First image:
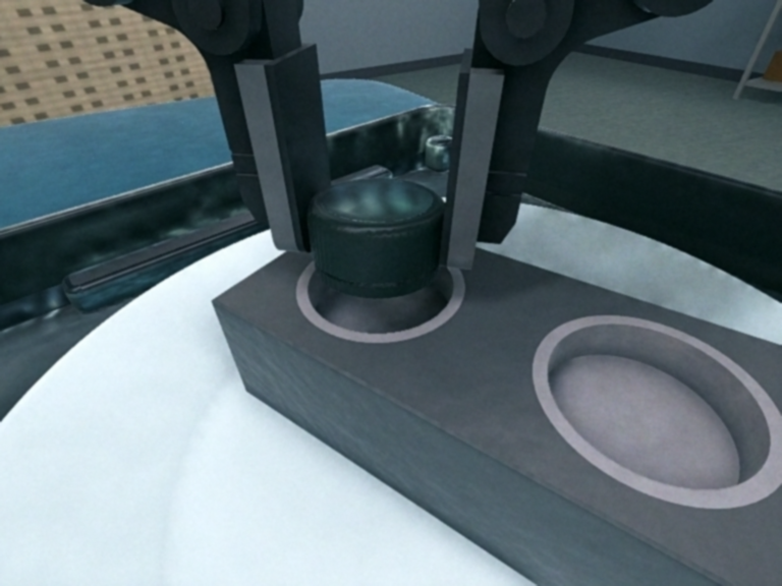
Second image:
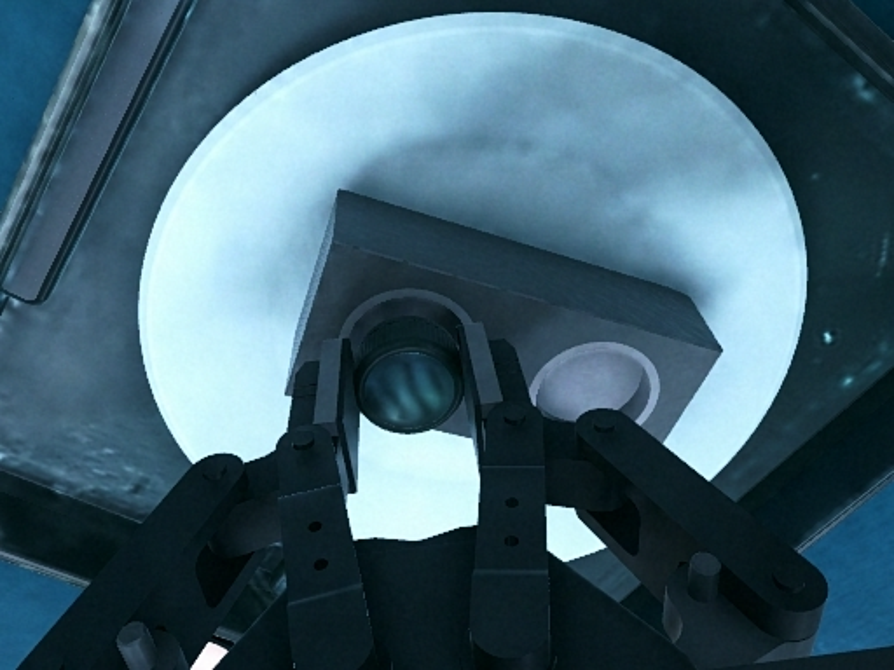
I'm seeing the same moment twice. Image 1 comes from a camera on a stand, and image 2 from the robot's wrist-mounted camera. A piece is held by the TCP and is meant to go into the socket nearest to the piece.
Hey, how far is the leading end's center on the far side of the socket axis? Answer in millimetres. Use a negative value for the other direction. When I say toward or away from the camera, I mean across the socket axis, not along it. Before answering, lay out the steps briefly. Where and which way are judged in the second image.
The second image: leading end at (407, 361), socket at (408, 349)
The first image: leading end at (377, 263), socket at (380, 282)
Let g be the gap along the axis, d the offset away from the second image's camera, and s the offset to the right in the second image
s ≈ -0.4 mm
In the second image it looks 3.1 mm out along the axis: 0.57 g + 0.82 d = 3.1
In the first image it looks 4.3 mm out along the axis: 0.79 g - 0.59 d - 0.18 s = 4.3
Solving: g = 5.4 mm, d = 0.0 mm
Answer: 0.0
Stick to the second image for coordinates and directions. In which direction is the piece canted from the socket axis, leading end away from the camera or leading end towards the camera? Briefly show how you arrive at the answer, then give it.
If it were straight, the piece would be seen about 35° from end-on
It's seen about 30° from end-on
Its tail end leans 35 - 30 = 5° towards the camera, so its leading end points away from the camera
Answer: Away
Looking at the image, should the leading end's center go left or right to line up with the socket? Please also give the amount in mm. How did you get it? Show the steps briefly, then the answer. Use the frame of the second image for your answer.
Leading end at (407, 361), socket at (408, 349)
Gap along the axis ≈ 5.4 mm
Pushed straight in, it lands at (407, 349)
Its miss has a component of 1.5 px left
Scale that way ≈ 3.57 px/mm
Offset = 1.5 / 3.57 = 0.4 mm
Answer: Right, 0.4 mm
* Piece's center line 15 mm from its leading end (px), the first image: (377, 201)
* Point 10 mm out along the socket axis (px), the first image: (378, 246)
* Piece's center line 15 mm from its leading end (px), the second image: (409, 390)
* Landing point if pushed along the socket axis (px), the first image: (378, 281)
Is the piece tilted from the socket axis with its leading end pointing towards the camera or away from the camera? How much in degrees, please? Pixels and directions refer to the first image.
Towards, 5°
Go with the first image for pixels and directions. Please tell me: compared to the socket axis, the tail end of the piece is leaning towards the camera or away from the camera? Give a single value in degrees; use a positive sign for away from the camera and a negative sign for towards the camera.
+5
